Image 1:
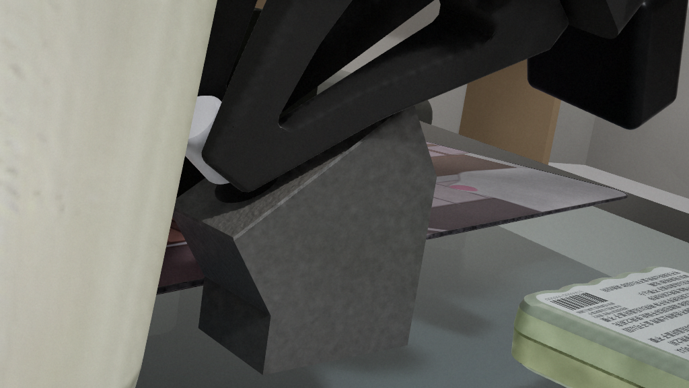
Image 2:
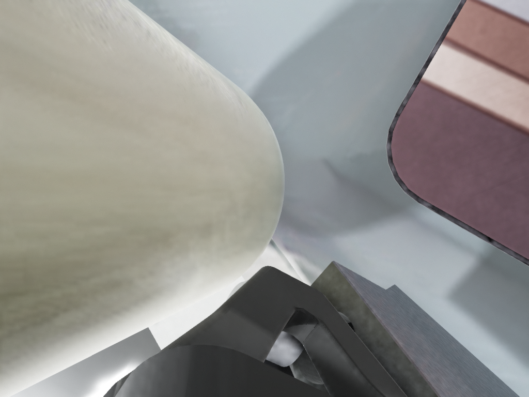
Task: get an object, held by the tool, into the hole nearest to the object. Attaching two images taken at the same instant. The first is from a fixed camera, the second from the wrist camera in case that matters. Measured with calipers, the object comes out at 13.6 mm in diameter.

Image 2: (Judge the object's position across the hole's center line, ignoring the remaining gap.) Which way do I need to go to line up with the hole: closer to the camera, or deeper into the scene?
Closer to the camera.

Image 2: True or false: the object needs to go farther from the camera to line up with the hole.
False

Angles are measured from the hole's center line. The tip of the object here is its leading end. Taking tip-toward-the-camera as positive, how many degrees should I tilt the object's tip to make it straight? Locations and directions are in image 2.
-21 degrees

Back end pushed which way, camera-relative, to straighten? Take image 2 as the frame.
Toward the camera.

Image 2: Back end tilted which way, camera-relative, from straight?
Away from the camera.
